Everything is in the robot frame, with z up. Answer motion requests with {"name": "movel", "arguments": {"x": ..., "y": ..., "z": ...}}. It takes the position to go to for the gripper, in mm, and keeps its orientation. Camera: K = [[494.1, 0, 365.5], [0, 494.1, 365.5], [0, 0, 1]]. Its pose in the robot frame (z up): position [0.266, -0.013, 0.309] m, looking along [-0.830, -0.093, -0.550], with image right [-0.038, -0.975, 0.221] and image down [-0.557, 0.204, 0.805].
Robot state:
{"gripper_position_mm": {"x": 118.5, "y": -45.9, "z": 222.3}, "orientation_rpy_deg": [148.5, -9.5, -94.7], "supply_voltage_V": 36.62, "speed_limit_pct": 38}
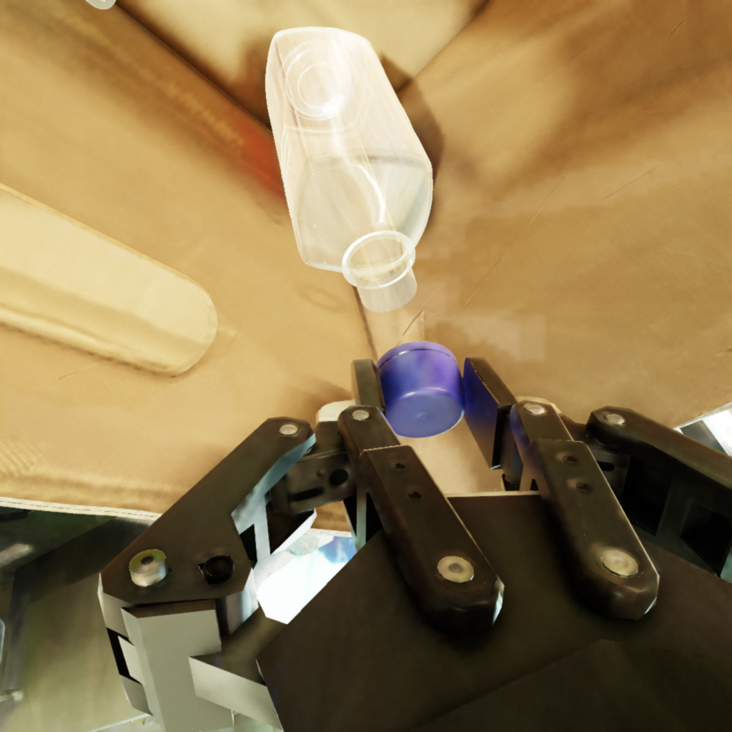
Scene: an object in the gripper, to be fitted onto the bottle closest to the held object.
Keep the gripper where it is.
{"name": "movel", "arguments": {"x": 118.5, "y": -45.9, "z": 222.3}}
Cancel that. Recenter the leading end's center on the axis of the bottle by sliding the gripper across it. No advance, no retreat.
{"name": "movel", "arguments": {"x": 119.2, "y": -45.6, "z": 222.3}}
